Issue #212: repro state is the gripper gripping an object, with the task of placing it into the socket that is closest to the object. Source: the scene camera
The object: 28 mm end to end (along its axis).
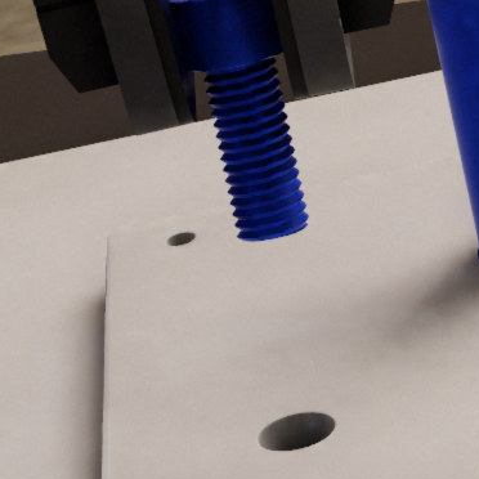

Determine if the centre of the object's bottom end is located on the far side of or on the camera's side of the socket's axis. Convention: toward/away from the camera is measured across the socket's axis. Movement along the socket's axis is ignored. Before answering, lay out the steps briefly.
Bottom at [273, 231], socket at [296, 430]
Gap along the axis ≈ 25.9 mm
Pushed straight in, it lands at [321, 435]
Its miss has a component of 10.4 px towards the camera
Scale that way ≈ 3.86 px/mm
Offset = 10.4 / 3.86 = 2.7 mm
Answer: camera's side
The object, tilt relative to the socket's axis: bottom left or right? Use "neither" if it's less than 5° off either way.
neither
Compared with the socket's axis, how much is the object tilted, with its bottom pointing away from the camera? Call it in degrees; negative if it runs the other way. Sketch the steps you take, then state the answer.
Bottom at [273, 231]
20 mm back along its center line: [237, 57]
If it were straight, that would be at [235, 67]
The difference has a component of 12.4 px away from the camera
At about 3.31 px/mm, that's 12.4 / 3.31 = 3.7 mm
Its top leans asin(3.7 / 20) = 11° that way, so its bottom points towards the camera
Answer: -11
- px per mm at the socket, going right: 8.8
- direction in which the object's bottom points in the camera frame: [0.21, 0.94, 0.27]
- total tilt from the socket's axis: 11°
